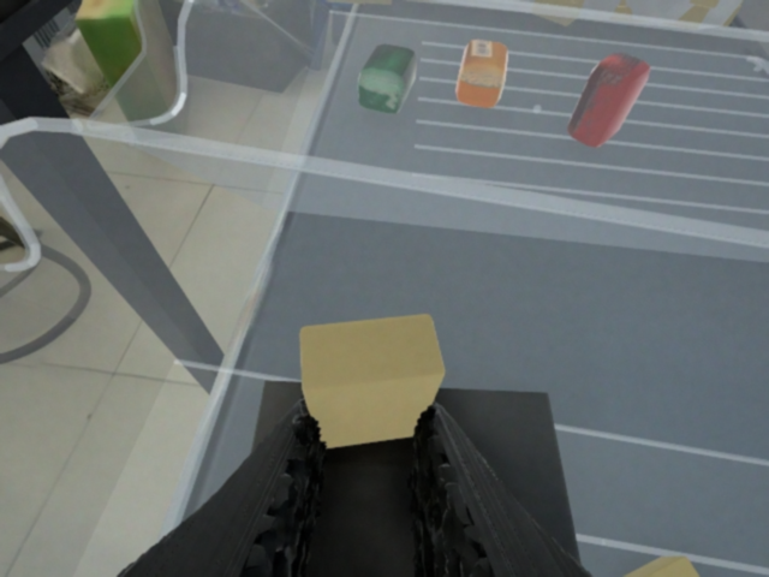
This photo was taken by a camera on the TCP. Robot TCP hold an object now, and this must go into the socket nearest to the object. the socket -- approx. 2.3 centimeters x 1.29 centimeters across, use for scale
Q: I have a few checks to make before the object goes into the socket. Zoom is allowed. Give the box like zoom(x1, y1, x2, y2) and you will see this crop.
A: zoom(210, 270, 450, 510)
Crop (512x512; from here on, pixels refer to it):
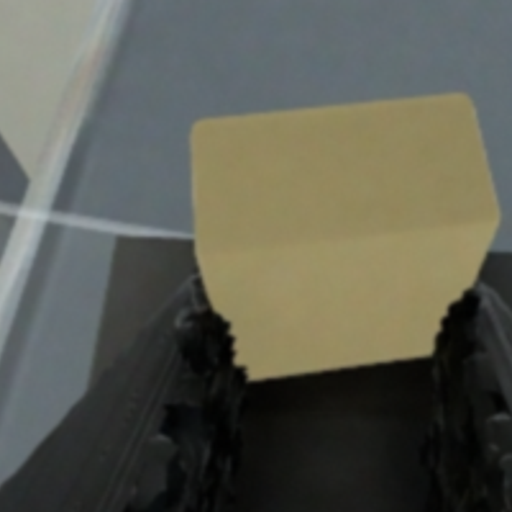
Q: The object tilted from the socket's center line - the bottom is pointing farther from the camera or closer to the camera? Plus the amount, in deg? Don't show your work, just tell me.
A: Closer, 1°
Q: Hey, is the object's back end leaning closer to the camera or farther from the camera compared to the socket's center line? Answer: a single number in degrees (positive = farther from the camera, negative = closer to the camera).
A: 1
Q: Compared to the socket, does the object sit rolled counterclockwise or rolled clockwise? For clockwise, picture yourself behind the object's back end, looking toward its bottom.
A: Counterclockwise
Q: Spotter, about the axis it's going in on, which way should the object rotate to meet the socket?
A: Clockwise
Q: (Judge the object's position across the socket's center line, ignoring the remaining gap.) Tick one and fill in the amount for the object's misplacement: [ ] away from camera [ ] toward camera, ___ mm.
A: Away from camera, 1.9 mm
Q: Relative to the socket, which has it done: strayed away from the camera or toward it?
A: away
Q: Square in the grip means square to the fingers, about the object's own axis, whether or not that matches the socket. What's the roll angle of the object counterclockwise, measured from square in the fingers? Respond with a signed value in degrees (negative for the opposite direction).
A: 11
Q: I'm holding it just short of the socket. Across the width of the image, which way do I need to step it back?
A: To the right.
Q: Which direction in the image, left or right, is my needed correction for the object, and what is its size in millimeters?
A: Right, 0.8 mm
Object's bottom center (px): x=333, y=314
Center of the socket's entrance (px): x=340, y=347
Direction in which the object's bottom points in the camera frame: [-0.05, 0.57, 0.82]
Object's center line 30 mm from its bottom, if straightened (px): x=334, y=185
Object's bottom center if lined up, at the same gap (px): x=340, y=334
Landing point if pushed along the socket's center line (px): x=333, y=328
